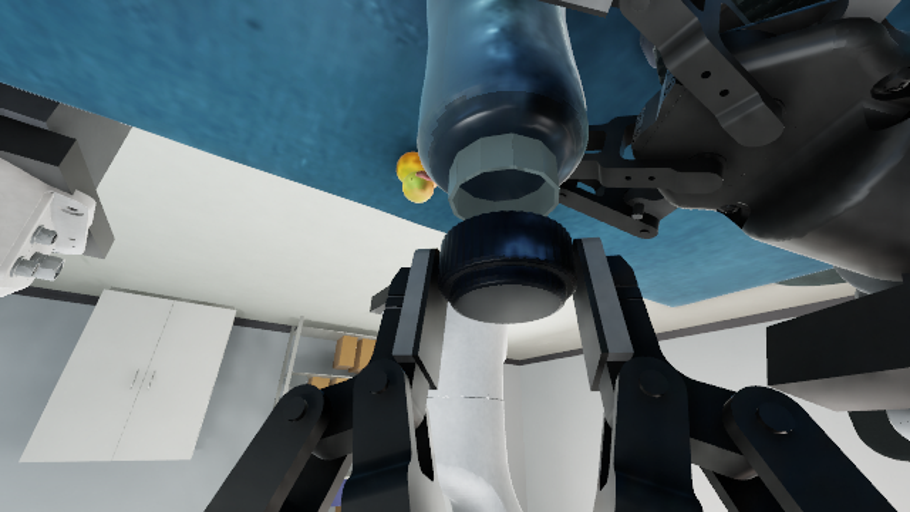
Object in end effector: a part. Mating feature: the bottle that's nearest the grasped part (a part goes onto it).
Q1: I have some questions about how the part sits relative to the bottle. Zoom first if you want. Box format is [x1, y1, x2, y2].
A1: [410, 160, 630, 380]
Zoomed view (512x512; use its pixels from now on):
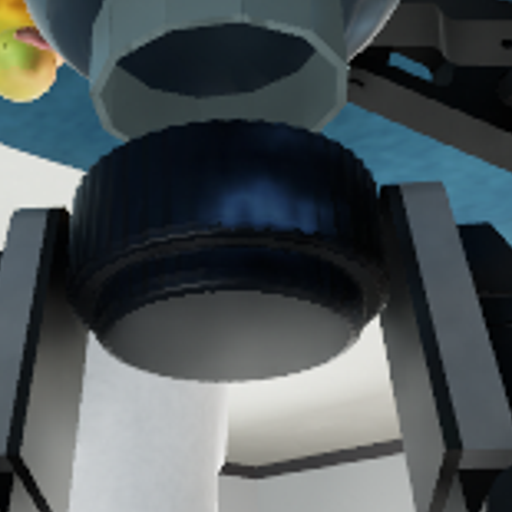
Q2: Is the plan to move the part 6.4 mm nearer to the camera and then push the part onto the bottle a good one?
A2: No. Swing the part's rear end 4.0 degrees further from the camera, pivoting on its leading end. Then make that move, and slide it straight on.
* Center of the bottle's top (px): (217, 100)
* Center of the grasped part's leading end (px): (221, 207)
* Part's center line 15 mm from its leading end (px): (224, 305)
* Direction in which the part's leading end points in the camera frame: [0.04, -0.87, 0.50]
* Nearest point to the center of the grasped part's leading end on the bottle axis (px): (220, 185)
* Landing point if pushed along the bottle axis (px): (217, 125)
